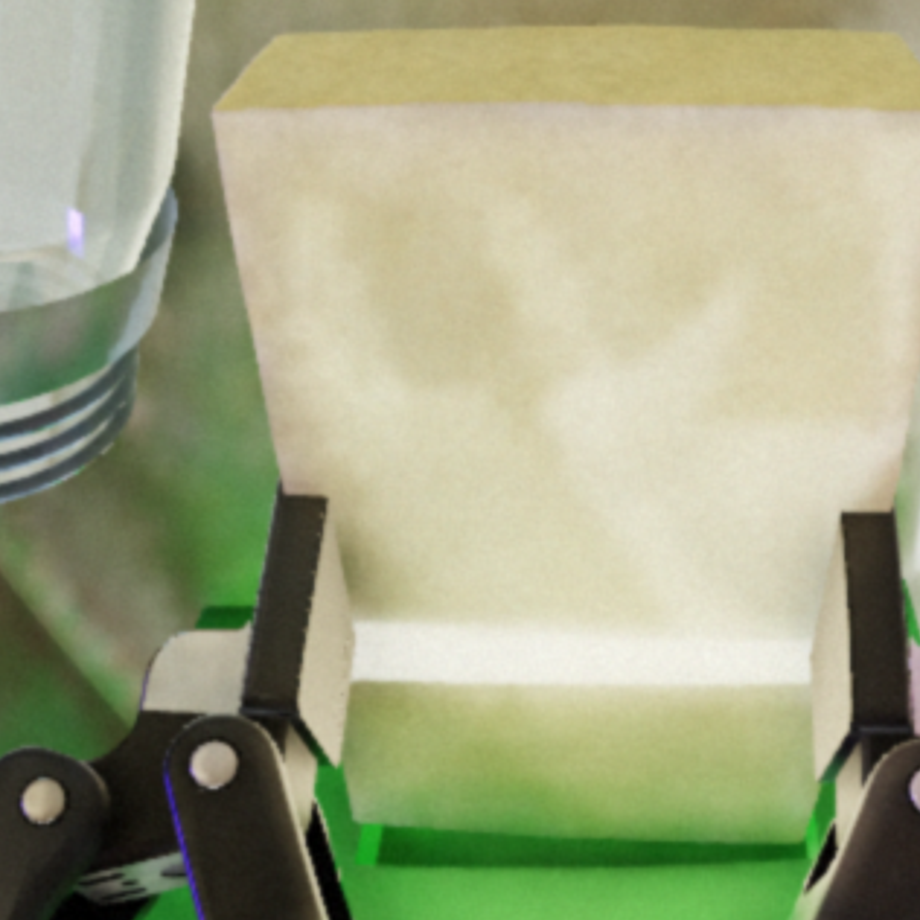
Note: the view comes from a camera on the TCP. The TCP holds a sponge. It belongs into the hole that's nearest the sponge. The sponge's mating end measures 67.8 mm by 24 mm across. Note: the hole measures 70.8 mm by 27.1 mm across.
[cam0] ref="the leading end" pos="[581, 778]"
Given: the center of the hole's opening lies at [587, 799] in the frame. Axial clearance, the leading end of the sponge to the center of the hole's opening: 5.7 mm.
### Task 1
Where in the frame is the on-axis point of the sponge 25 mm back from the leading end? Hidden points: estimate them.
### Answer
[585, 671]

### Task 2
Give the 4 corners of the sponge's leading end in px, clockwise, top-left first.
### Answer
[379, 708], [793, 722], [804, 844], [352, 826]

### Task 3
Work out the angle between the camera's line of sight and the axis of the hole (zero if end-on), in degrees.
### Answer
39

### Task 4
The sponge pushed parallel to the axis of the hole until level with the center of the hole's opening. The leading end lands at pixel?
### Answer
[583, 801]

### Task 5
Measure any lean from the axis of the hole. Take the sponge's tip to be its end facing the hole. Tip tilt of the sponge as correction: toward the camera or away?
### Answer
As correction, the tip should be tilted 4° toward the camera.

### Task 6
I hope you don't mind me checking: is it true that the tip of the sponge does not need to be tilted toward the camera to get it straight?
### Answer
No

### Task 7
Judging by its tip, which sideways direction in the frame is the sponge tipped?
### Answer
Left

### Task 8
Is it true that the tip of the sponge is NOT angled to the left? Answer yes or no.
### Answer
no

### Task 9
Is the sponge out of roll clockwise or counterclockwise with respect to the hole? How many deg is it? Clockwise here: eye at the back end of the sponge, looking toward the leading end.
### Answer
1 deg clockwise
